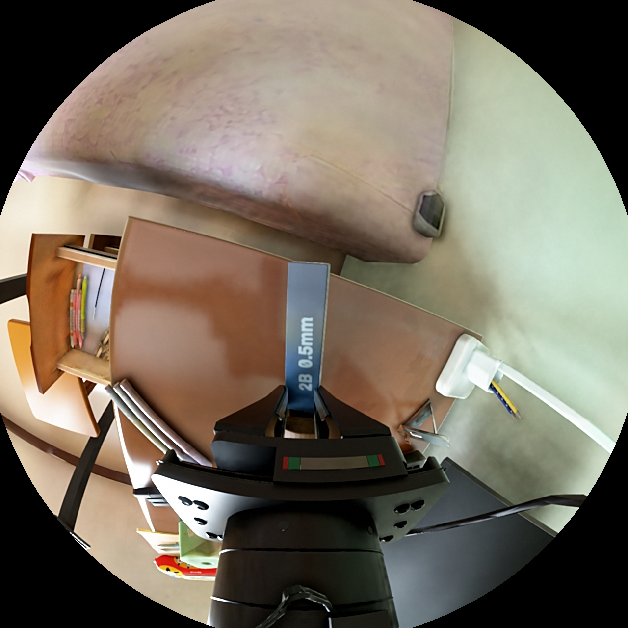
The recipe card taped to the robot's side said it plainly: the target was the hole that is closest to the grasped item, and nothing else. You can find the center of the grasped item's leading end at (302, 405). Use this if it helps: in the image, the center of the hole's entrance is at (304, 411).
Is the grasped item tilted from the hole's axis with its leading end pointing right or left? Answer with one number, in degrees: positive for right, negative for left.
1

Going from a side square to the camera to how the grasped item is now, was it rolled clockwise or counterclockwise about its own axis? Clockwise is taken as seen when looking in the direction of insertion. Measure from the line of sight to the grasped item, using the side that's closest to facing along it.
clockwise

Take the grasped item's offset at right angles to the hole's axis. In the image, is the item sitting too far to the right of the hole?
No

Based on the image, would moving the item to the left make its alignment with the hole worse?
Yes

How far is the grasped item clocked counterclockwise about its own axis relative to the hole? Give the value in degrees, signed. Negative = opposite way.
-8

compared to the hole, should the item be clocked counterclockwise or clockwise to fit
counterclockwise

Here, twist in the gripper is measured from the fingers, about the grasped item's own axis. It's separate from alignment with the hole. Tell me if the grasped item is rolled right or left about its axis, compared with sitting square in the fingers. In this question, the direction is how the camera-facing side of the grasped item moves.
left

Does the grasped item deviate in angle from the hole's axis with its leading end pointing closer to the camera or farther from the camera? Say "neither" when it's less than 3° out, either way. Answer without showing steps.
neither

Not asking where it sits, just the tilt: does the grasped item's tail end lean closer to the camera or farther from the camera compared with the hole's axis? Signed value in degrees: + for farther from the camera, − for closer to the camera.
-1
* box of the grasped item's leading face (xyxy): [284, 397, 318, 413]
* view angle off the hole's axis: 51°
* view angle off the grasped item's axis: 51°
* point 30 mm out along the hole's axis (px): (306, 377)
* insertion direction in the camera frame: [-0.08, 0.96, 0.25]
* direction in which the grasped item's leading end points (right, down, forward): [-0.06, 0.96, 0.27]
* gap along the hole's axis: 5 mm
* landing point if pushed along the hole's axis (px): (301, 410)
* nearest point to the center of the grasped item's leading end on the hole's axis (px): (304, 406)
